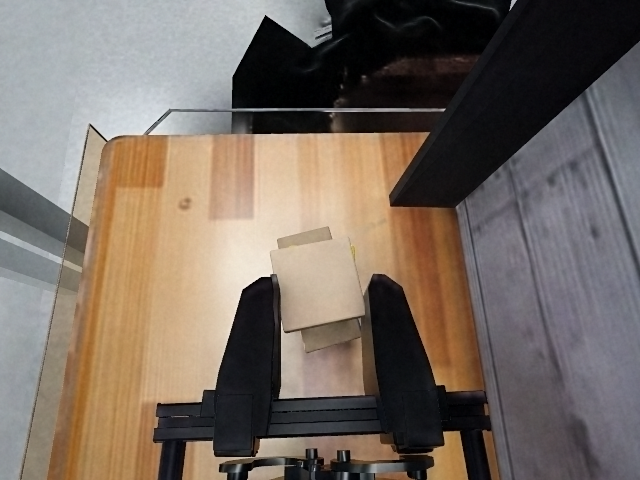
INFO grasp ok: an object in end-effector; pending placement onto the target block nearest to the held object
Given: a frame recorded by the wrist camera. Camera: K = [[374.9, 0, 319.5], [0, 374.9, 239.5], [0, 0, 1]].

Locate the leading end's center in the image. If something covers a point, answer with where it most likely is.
[315, 288]
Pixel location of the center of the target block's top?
[322, 275]
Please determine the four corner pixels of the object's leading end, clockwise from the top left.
[271, 259], [344, 245], [361, 317], [284, 334]
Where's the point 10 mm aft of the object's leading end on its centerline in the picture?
[317, 283]
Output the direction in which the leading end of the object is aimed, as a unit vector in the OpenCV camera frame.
[-0.07, 0.28, 0.96]
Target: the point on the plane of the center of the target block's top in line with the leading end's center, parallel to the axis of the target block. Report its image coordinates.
[314, 294]
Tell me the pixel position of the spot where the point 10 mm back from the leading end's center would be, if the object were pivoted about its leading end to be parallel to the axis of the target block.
[316, 283]
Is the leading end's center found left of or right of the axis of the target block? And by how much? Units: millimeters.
Left, 3.6 mm
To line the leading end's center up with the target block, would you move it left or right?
Right
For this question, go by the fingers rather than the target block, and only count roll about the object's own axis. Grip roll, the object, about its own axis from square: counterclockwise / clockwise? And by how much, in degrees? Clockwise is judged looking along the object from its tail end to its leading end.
Counterclockwise, 11°
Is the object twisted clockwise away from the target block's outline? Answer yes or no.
No
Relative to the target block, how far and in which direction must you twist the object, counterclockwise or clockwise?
Twist it 11° clockwise.
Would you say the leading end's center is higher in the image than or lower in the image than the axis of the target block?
Lower
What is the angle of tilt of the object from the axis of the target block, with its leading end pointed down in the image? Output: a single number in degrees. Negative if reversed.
-2
